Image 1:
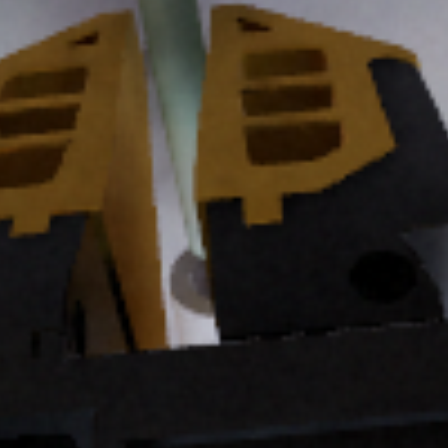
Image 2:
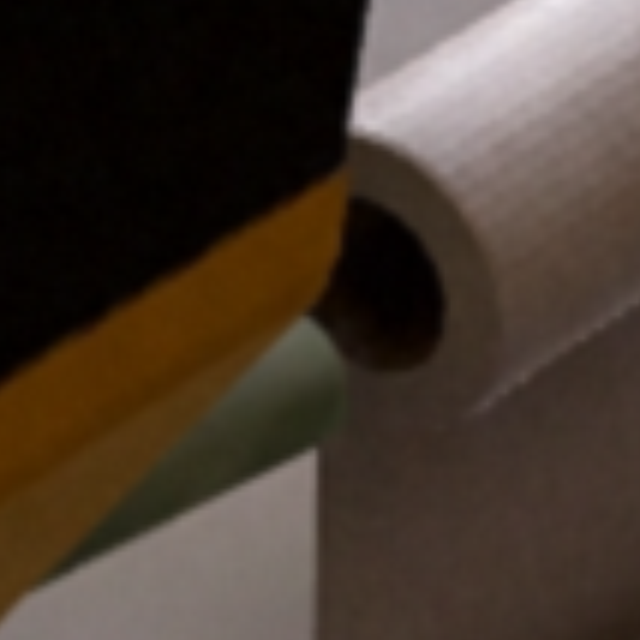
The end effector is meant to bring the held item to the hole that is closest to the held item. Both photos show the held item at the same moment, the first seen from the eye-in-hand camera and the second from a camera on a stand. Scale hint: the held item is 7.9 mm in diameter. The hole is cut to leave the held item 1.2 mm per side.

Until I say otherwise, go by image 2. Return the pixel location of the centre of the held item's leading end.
(289, 377)

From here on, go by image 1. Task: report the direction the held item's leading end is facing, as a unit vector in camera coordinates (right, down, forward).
[0.10, 0.60, 0.79]

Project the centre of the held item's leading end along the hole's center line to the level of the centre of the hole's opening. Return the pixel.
(215, 267)

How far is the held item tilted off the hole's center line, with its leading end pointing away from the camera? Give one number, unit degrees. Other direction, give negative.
6

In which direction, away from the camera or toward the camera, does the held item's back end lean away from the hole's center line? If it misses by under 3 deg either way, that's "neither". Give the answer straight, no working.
Toward

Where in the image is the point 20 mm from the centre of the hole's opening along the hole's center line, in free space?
(208, 201)

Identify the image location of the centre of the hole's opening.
(219, 275)

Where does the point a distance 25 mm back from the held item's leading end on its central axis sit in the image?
(195, 151)

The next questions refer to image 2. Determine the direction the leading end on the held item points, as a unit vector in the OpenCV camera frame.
[0.69, -0.36, 0.62]

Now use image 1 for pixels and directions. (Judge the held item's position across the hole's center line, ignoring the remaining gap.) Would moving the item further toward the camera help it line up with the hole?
Yes

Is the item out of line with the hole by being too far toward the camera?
No

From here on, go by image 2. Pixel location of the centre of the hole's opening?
(367, 284)

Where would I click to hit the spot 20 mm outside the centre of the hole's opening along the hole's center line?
(129, 438)

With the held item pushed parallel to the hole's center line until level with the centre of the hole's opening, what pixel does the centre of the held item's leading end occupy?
(380, 318)

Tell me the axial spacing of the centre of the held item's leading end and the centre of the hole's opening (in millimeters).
8

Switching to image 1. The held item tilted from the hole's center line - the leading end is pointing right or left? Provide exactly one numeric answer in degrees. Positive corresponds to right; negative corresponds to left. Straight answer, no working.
1

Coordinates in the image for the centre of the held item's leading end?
(211, 239)
